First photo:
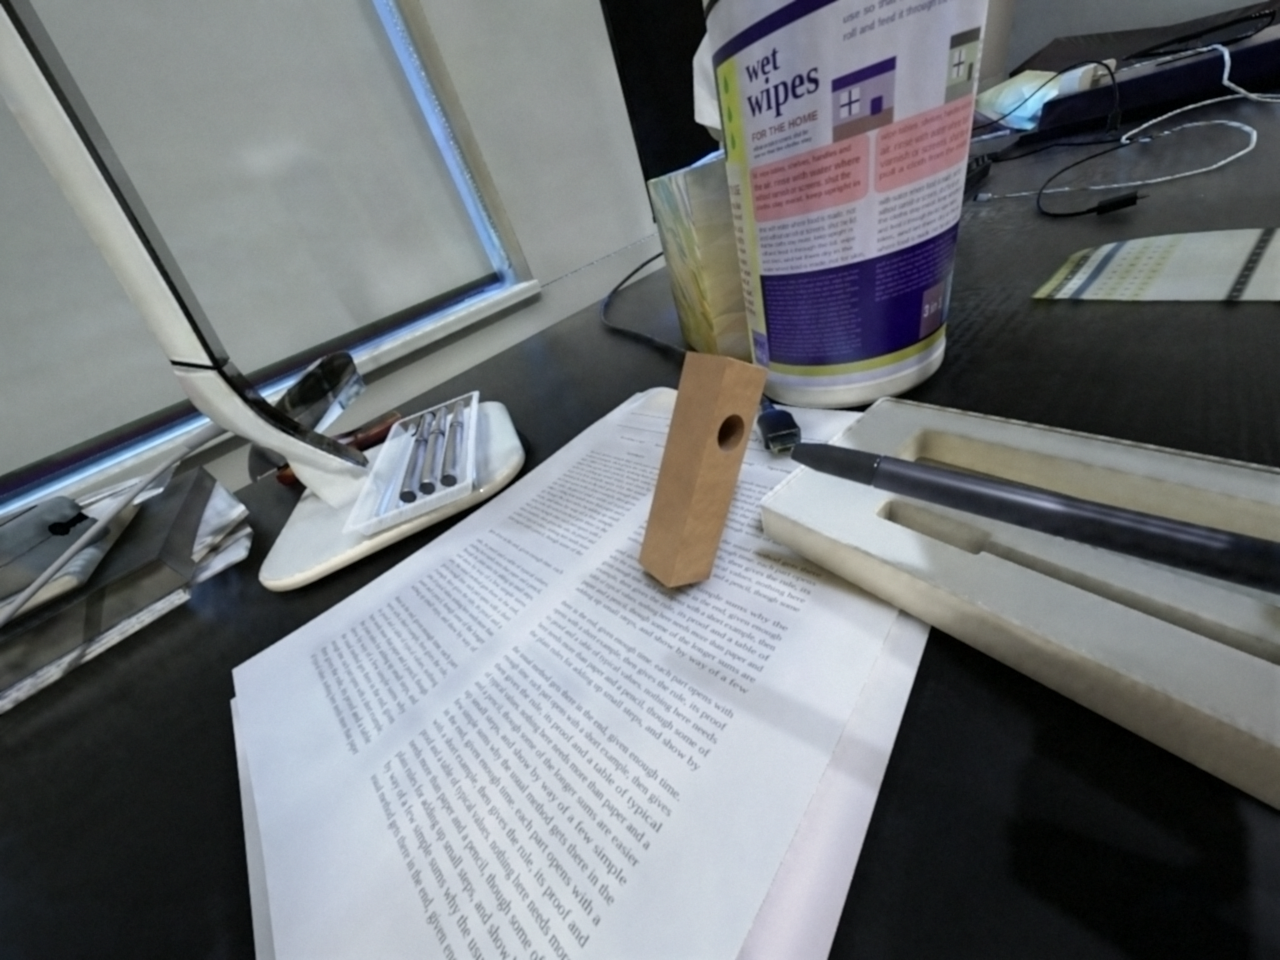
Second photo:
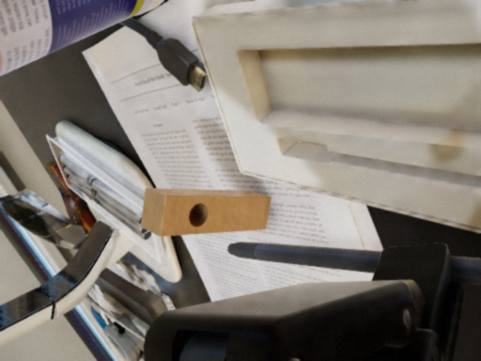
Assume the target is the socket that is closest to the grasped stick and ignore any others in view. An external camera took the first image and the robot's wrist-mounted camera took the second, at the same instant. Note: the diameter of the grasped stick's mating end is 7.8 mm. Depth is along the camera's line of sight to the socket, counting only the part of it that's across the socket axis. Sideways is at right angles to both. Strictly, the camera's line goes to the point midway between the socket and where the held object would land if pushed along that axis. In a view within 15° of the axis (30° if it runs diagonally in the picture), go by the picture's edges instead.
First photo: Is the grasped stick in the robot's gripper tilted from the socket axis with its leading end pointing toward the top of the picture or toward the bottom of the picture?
Down
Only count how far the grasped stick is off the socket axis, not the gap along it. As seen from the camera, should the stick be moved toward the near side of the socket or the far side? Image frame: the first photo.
far
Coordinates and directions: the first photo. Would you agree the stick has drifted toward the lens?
Yes
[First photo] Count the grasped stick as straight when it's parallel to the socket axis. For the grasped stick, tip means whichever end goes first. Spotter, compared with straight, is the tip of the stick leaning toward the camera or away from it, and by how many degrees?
Toward the camera, 13.5°
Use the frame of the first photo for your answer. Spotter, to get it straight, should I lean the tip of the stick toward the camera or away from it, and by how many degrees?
Away from the camera, 13.5°
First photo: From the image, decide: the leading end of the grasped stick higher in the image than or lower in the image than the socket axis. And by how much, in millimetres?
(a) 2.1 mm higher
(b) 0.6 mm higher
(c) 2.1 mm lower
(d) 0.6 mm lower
b
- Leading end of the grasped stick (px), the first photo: (791, 450)
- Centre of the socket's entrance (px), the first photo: (731, 433)
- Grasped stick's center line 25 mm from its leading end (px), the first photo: (893, 475)
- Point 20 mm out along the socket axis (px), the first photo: (780, 449)
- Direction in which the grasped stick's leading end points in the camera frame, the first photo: [-0.76, -0.28, 0.58]
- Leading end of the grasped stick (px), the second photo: (230, 248)
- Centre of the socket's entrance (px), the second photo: (198, 215)
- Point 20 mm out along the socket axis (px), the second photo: (222, 224)
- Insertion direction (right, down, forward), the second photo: [-0.69, -0.19, 0.70]
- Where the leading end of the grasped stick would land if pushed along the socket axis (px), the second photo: (193, 232)
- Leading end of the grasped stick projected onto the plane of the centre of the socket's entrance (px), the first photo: (713, 425)
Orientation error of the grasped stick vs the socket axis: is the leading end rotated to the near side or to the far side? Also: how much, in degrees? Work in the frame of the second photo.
6.8° to the far side
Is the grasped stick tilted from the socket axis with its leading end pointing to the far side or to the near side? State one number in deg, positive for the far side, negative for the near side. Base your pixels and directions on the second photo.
+6.8
